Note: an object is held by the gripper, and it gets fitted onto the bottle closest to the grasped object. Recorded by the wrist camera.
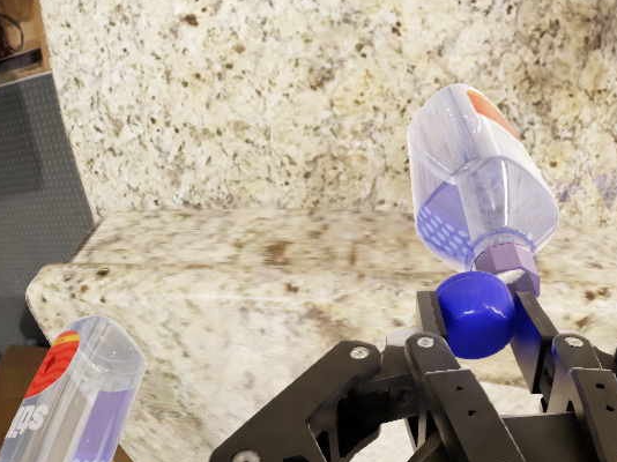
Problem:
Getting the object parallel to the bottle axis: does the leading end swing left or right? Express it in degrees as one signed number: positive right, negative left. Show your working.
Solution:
Leading end at [470, 299]
20 mm back along its center line: [477, 337]
If it were straight, that would be at [477, 337]
The difference has a component of 0.2 px right
At about 2.75 px/mm, that's 0.2 / 2.75 = 0.1 mm
Its rear end leans asin(0.1 / 20) = 0° that way
Final answer: 0

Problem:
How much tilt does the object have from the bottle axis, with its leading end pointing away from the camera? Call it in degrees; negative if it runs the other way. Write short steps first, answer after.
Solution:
If it were straight, the object would be seen about 44° from end-on
It's seen about 44° from end-on
Its rear end leans 44 - 44 = 0°
Final answer: 0

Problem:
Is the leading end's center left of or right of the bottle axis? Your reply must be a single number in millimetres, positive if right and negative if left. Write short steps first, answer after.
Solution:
Leading end at [470, 299], bottle at [510, 291]
Gap along the axis ≈ 4.9 mm
Pushed straight on, it lands at [468, 291]
Its miss has a component of 41.1 px left
Scale that way ≈ 2.46 px/mm
Offset = 41.1 / 2.46 = 16.7 mm
Final answer: -16.7

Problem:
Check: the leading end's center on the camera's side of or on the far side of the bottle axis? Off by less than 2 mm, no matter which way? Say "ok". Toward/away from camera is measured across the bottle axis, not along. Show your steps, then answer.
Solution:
Leading end at [470, 299], bottle at [510, 291]
Gap along the axis ≈ 4.9 mm
Pushed straight on, it lands at [468, 291]
Its miss has a component of 10.5 px towards the camera
Scale that way ≈ 1.81 px/mm
Offset = 10.5 / 1.81 = 5.8 mm
Final answer: Camera's side

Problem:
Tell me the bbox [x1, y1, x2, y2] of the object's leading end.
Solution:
[430, 268, 508, 326]
